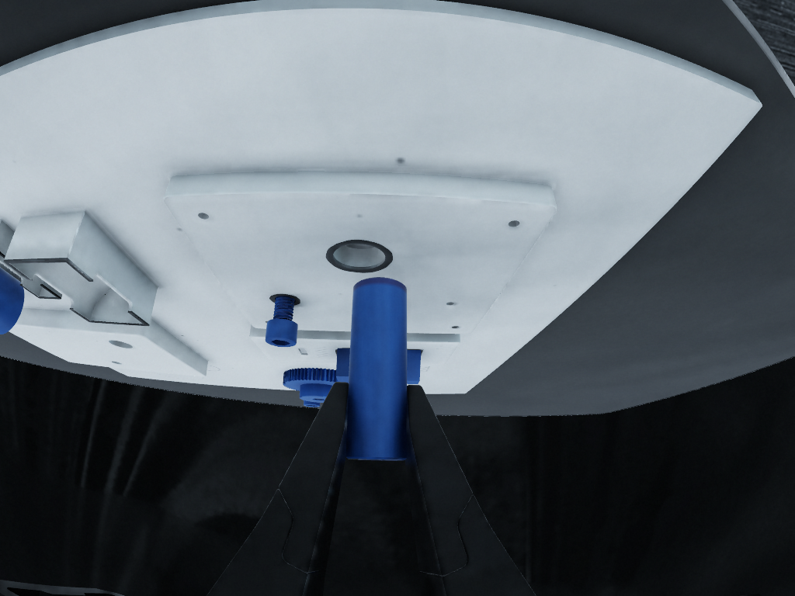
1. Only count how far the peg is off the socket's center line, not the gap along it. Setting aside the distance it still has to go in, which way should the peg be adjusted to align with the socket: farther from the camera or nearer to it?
Farther

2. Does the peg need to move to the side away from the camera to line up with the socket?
Yes

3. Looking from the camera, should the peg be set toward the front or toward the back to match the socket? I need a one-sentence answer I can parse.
It should be set toward the back.

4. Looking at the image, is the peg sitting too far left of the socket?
No
